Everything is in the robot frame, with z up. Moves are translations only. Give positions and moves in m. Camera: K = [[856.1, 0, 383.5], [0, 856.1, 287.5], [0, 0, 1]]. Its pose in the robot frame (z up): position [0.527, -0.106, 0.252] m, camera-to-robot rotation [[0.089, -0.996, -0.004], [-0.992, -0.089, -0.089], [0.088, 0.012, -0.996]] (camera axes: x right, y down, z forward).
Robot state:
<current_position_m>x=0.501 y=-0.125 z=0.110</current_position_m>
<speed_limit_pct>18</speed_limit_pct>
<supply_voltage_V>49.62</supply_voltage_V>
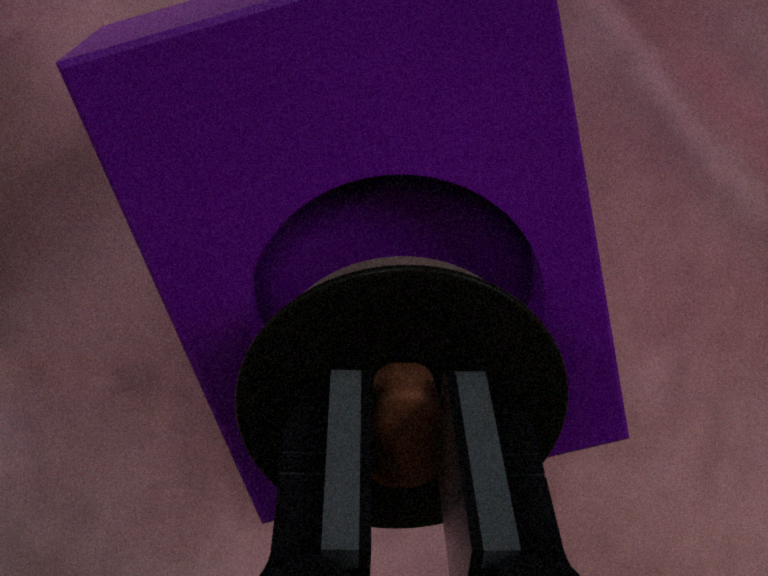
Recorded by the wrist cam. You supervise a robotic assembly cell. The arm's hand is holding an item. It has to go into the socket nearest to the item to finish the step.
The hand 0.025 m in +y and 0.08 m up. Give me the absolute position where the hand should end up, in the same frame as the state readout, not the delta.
x=0.501 y=-0.100 z=0.190
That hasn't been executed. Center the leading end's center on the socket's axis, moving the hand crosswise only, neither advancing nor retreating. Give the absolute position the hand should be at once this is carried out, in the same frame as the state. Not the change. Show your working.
Now at x=0.501 y=-0.125 z=0.110
Move by x=0.004 y=0.000 z=0.002
x: 0.501 + 0.004 = 0.505
y: -0.125 + 0.000 = -0.125
z: 0.110 + 0.002 = 0.112
Answer: x=0.505 y=-0.125 z=0.112
